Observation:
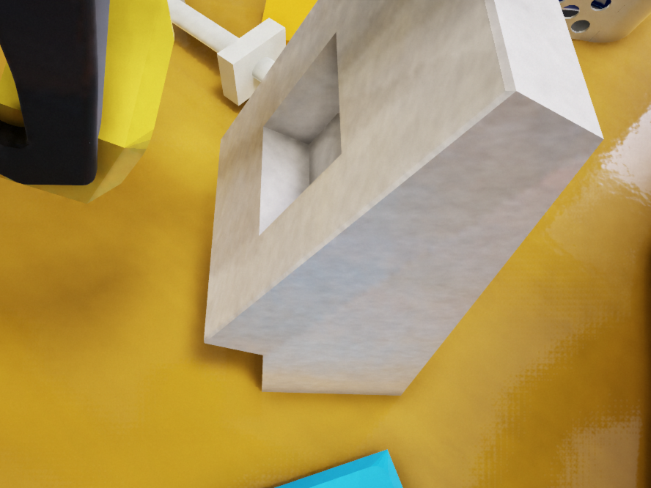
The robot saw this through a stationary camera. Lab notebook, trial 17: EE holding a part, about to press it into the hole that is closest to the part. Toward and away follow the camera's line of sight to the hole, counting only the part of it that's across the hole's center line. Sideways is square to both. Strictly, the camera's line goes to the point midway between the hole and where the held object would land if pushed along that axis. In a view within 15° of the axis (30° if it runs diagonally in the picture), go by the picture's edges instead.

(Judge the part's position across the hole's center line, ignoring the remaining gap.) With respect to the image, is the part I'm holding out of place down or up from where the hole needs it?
down

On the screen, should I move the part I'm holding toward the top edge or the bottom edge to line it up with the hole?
top

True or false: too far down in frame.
True

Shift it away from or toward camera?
Away

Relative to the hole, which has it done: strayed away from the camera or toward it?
toward
